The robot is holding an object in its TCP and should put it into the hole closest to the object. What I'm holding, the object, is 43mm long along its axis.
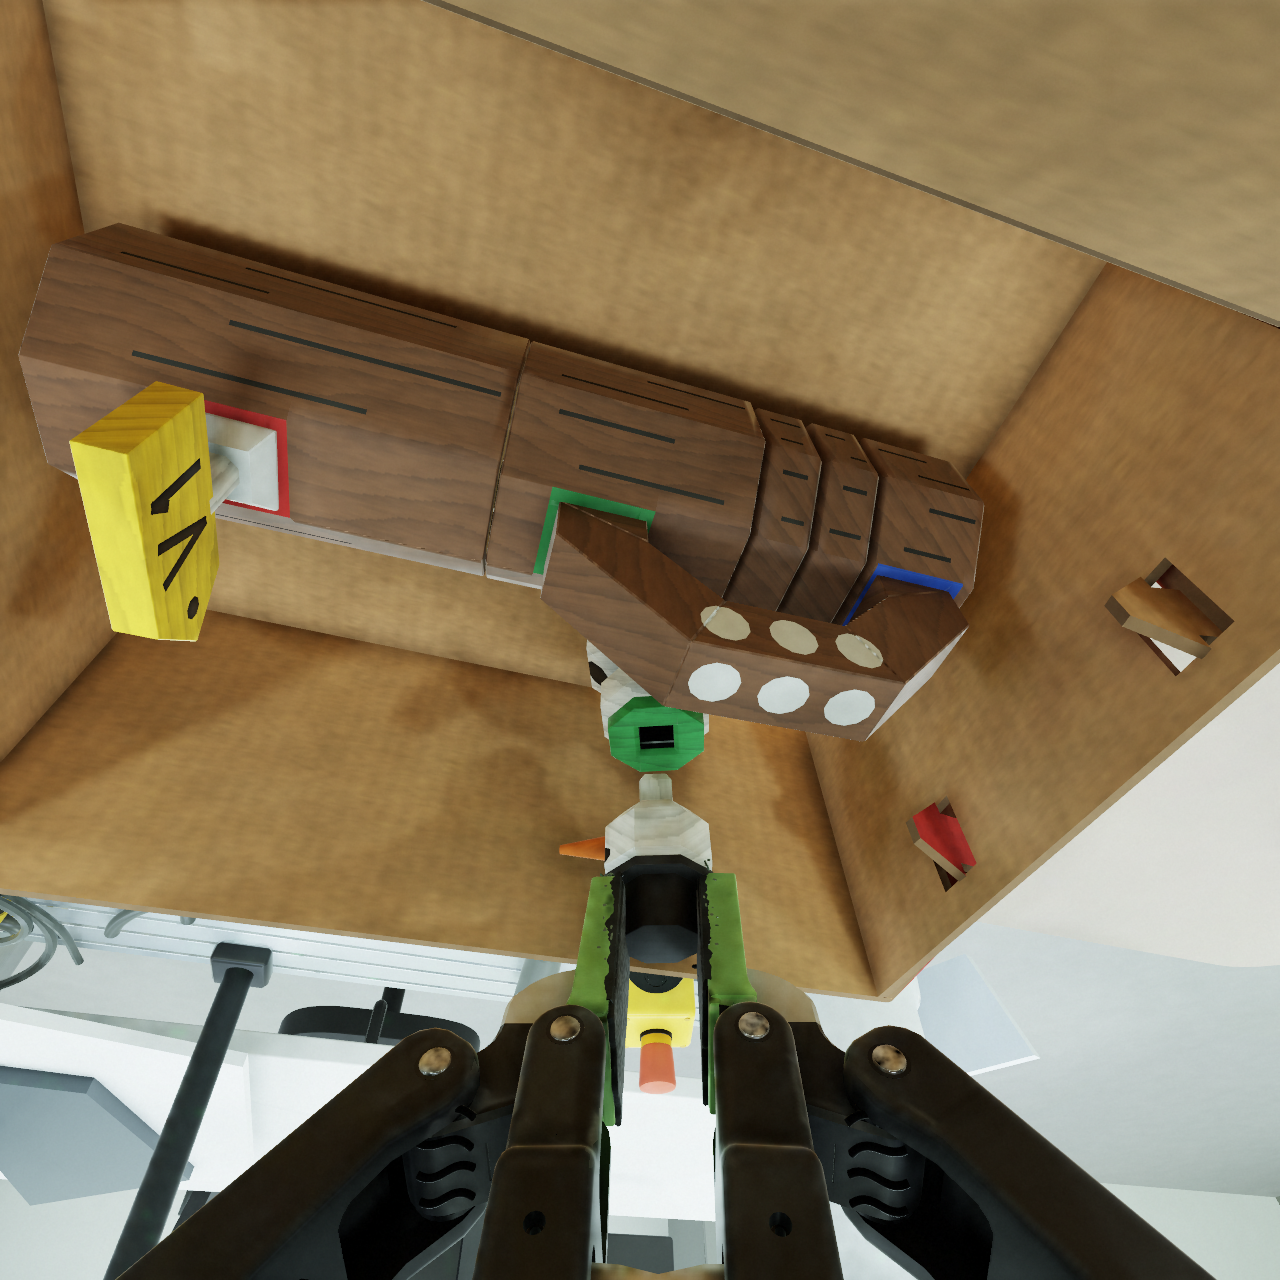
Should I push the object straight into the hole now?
No. Shift the object 0.08 cm right and 0.38 cm to the near side. Then push it straight in.
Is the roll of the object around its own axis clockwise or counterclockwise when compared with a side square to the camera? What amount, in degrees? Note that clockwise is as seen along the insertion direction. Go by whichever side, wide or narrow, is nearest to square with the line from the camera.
0°
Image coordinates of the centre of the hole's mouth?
(656, 740)
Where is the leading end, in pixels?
(655, 779)
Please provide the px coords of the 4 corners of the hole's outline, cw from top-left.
(635, 728), (675, 726), (676, 752), (638, 754)
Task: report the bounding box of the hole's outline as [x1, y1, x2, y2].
[635, 726, 676, 754]
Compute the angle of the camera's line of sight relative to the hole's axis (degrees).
48°
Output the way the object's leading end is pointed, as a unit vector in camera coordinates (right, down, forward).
[-0.01, -0.65, 0.76]
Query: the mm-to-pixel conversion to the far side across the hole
2.6
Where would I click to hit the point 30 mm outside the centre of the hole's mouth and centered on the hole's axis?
(661, 838)
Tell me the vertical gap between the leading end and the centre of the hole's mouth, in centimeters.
0.98 cm
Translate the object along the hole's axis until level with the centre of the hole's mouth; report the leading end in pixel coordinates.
(654, 750)
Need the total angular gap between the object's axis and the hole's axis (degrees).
1°
